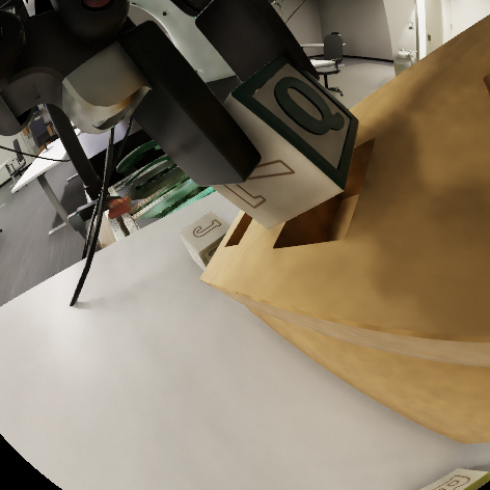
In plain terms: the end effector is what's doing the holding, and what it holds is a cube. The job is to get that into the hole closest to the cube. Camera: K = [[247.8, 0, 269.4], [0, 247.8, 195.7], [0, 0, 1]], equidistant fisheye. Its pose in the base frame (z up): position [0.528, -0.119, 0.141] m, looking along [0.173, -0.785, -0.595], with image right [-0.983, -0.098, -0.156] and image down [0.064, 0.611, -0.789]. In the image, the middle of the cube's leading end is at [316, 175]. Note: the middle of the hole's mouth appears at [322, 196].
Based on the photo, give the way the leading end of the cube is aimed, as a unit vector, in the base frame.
[-0.67, 0.11, -0.73]
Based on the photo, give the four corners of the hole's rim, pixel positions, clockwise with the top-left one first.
[310, 172], [376, 135], [344, 239], [271, 249]
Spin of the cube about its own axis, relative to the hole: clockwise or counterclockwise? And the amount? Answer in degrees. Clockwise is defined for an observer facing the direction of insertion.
counterclockwise, 11°
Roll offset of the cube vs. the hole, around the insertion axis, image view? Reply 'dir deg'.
ccw 11
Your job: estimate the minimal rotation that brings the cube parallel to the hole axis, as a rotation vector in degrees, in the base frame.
[-1, 1, 1]
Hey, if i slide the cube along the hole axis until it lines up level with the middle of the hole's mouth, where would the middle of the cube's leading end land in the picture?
[329, 186]
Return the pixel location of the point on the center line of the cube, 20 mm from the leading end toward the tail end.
[262, 129]
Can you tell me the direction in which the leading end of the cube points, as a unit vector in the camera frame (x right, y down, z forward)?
[0.77, 0.60, 0.23]
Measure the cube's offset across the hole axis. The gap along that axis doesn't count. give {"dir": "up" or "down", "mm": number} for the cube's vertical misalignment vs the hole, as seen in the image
{"dir": "up", "mm": 3.4}
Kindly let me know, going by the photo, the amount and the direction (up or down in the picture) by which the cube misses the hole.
Up, 3.4 mm
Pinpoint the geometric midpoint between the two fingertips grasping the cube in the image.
[265, 129]
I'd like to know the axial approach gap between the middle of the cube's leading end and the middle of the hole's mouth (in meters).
0.0054 m
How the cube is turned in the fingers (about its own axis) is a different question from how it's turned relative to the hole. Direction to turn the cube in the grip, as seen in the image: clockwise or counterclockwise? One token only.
clockwise
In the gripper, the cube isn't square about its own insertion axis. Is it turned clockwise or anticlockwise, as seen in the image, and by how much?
anticlockwise, 11°
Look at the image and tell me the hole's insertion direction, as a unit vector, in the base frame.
[-0.69, 0.09, -0.72]
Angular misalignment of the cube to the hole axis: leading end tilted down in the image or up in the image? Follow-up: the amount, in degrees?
down, 1°
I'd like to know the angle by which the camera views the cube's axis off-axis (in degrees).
71°
